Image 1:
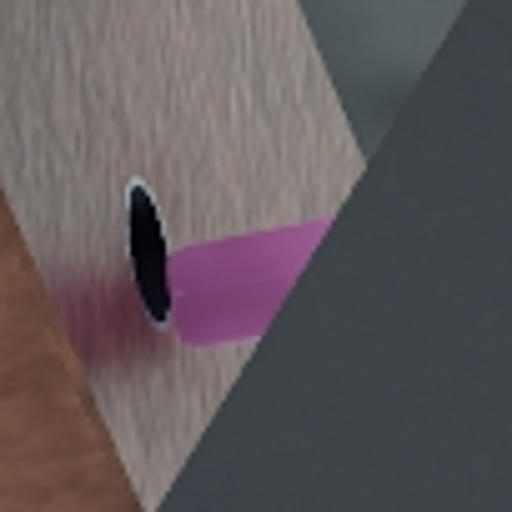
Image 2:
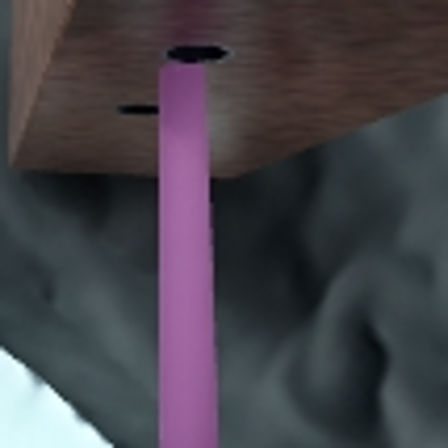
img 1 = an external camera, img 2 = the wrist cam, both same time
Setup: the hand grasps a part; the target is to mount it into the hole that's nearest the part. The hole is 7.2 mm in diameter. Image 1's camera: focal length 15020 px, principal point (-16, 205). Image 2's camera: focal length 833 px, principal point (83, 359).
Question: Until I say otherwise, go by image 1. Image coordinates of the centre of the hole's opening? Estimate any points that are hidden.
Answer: (149, 254)
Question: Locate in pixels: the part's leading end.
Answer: (178, 300)
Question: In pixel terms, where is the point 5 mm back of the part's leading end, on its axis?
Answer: (273, 283)
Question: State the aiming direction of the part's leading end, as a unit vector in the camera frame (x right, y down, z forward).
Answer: [-0.97, 0.18, 0.18]
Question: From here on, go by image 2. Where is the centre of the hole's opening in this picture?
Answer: (197, 54)
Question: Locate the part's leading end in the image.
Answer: (181, 66)
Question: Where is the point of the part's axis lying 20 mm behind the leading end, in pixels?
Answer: (185, 241)
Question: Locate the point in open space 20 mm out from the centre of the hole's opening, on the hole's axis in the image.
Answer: (190, 232)
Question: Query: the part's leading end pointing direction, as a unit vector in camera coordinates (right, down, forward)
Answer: [-0.04, -0.99, -0.15]
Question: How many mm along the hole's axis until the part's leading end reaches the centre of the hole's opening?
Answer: 1 mm
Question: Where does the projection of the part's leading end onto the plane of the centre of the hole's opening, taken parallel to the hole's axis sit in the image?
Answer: (182, 59)
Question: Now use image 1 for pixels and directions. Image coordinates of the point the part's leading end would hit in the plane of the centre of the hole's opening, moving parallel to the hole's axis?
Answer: (162, 303)
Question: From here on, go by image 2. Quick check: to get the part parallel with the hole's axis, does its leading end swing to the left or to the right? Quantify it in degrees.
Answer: 3.0 degrees right
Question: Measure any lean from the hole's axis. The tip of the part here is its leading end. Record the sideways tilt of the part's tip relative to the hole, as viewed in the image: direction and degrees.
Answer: Left, 3.0°
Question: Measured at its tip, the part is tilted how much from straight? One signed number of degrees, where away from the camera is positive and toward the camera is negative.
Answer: -4.2°
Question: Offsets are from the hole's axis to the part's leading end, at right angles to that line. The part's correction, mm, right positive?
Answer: 2 mm
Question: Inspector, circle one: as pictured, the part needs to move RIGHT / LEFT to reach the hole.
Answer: Right
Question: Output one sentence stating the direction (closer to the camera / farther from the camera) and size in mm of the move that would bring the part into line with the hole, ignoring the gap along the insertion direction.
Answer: Move it 2 mm closer to the camera.
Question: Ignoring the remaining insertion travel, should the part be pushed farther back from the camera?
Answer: No.
